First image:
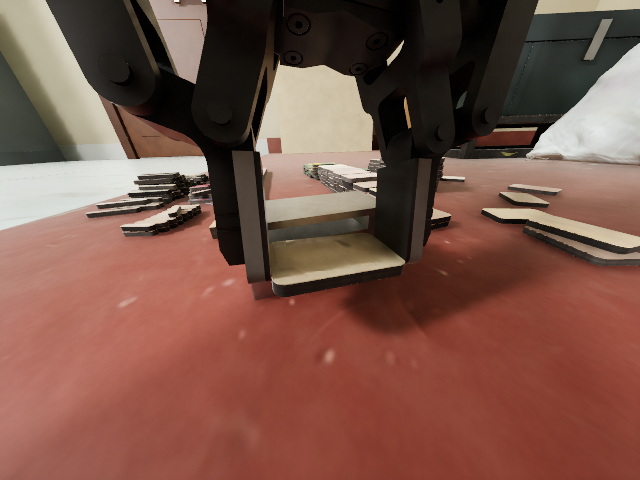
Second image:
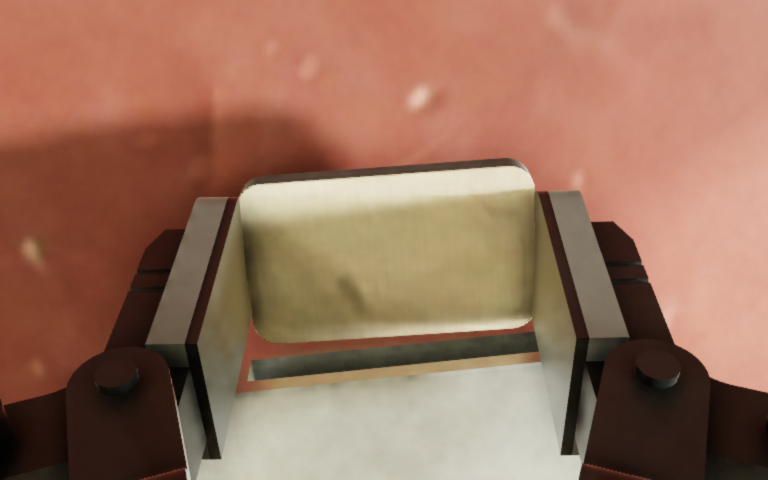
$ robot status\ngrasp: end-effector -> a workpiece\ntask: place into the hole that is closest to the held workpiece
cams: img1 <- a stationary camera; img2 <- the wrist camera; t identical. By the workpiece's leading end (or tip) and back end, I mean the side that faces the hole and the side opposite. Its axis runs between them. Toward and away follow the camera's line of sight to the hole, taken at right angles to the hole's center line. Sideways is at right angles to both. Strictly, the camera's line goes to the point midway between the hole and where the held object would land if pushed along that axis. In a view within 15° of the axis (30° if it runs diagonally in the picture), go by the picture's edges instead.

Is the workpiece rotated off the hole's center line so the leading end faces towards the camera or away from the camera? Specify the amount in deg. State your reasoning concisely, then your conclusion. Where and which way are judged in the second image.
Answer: If it were straight, the workpiece would be seen about 63° from end-on
It's seen about 62° from end-on
Its back end leans 63 - 62 = 1° towards the camera, so its leading end points away from the camera
=> away, 1 degree
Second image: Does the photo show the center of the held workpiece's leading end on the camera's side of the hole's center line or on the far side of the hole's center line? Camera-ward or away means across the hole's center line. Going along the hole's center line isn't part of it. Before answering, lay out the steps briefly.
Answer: The second image: leading end at (395, 330), hole at (397, 355)
The first image: leading end at (321, 241), hole at (320, 230)
Let g be the gap along the axis, d the offset away from the second image's camera, and s the offset to the right in the second image
s ≈ 0.1 mm
In the second image it looks 4.3 mm out along the axis: 0.88 g + 0.48 d = 4.3
In the first image it looks -2.8 mm across the axis (right is positive): -0.57 d - 0.82 s = -2.8
Solving: g = 2.3 mm, d = 4.8 mm
=> far side
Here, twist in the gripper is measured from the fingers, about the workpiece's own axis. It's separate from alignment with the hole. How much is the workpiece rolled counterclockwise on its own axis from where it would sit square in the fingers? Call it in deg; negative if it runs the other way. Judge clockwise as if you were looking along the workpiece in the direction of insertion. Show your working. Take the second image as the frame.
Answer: Across its leading end, its midline runs from (264, 338) to (529, 321)
Square in the fingers, that would run from (264, 338) to (529, 321)
So it's rolled about 0°
=> 0
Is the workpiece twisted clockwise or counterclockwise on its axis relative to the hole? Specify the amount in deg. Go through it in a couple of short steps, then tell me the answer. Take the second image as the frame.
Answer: Across its leading end, its midline runs from (264, 338) to (529, 321)
Matched to the hole, that would run from (263, 343) to (527, 317)
So it's rolled about 4° clockwise
=> clockwise, 4 degrees
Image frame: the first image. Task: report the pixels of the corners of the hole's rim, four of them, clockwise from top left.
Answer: (261, 231), (369, 215), (367, 228), (264, 246)
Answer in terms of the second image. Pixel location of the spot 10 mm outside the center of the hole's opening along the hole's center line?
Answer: (392, 301)
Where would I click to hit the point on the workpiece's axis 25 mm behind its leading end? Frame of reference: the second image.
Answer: (384, 192)
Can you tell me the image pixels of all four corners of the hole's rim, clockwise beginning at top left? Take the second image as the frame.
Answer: (250, 360), (540, 330), (549, 350), (247, 381)
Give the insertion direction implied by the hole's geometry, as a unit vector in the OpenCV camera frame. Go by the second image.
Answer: [0.08, 0.93, 0.36]
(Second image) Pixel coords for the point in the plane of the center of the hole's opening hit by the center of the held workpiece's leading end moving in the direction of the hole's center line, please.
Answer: (396, 342)
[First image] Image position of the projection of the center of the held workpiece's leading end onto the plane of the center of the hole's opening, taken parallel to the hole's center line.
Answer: (319, 239)
